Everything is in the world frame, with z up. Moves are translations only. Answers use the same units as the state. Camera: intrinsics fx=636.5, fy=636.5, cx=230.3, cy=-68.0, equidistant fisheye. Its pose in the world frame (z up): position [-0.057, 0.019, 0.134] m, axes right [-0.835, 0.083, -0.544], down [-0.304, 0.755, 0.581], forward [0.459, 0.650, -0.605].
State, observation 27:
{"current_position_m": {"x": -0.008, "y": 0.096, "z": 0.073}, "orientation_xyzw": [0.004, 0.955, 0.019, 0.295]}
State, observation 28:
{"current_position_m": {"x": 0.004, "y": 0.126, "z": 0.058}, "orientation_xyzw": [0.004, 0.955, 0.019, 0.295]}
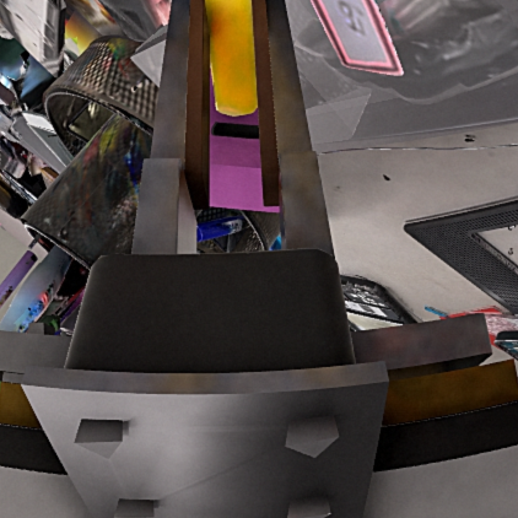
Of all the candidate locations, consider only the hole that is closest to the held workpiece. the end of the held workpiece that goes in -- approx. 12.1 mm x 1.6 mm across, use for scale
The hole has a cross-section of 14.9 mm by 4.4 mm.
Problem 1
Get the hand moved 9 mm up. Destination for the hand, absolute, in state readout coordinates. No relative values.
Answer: {"x": 0.004, "y": 0.126, "z": 0.067}
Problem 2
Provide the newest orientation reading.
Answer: [0.004, 0.955, 0.019, 0.295]
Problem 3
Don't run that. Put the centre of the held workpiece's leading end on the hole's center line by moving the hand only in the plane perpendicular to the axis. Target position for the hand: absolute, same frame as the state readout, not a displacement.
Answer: {"x": 0.006, "y": 0.126, "z": 0.056}
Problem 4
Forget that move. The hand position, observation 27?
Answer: {"x": -0.008, "y": 0.096, "z": 0.073}
